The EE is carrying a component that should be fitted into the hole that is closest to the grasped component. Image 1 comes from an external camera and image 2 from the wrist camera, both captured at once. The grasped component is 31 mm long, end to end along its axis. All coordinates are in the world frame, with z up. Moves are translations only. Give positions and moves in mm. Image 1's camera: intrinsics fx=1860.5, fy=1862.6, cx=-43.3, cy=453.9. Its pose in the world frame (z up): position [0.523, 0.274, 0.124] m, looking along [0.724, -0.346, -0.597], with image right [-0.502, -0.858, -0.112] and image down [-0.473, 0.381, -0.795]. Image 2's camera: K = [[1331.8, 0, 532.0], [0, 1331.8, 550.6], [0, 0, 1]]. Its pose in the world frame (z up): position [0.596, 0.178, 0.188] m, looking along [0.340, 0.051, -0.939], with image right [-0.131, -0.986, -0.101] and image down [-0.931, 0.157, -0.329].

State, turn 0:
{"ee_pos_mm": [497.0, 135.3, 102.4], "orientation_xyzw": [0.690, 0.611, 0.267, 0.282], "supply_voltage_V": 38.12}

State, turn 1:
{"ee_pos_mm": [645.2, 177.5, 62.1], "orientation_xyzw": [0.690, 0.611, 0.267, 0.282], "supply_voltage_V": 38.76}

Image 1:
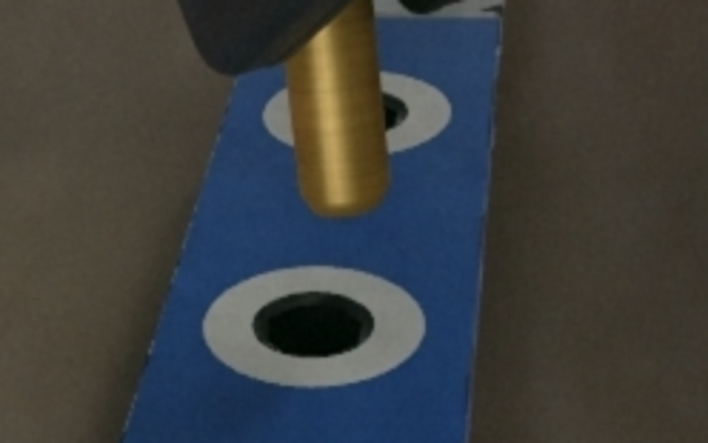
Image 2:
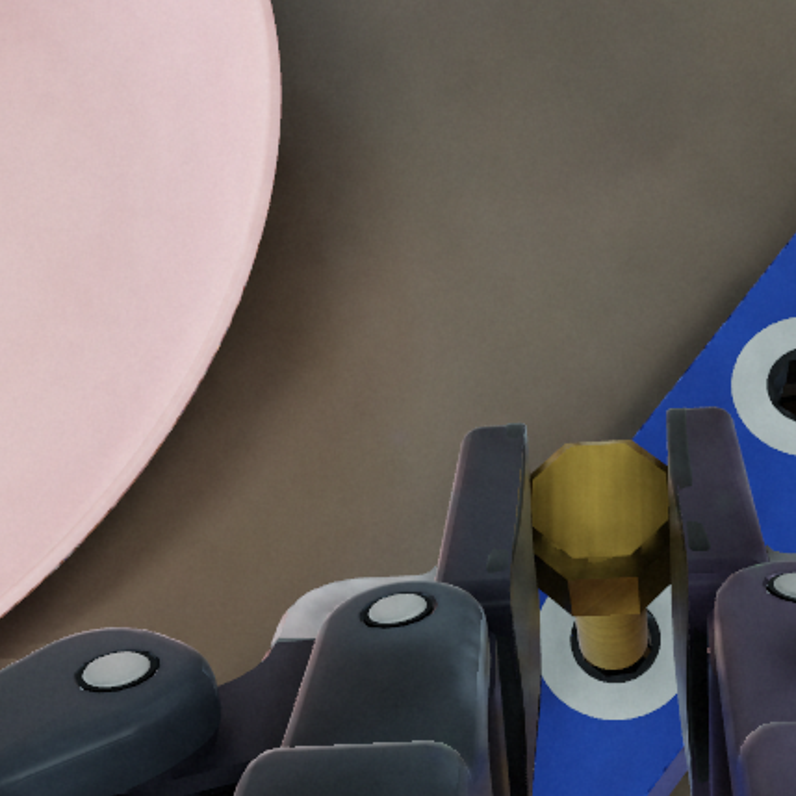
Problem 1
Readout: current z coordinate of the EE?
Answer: 62.1 mm

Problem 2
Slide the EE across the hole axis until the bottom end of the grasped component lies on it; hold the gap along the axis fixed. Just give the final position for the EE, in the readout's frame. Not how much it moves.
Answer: [650.3, 177.3, 62.1]

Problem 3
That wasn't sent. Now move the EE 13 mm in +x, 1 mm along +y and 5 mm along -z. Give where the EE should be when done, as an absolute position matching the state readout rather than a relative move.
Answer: [658.2, 178.5, 57.1]
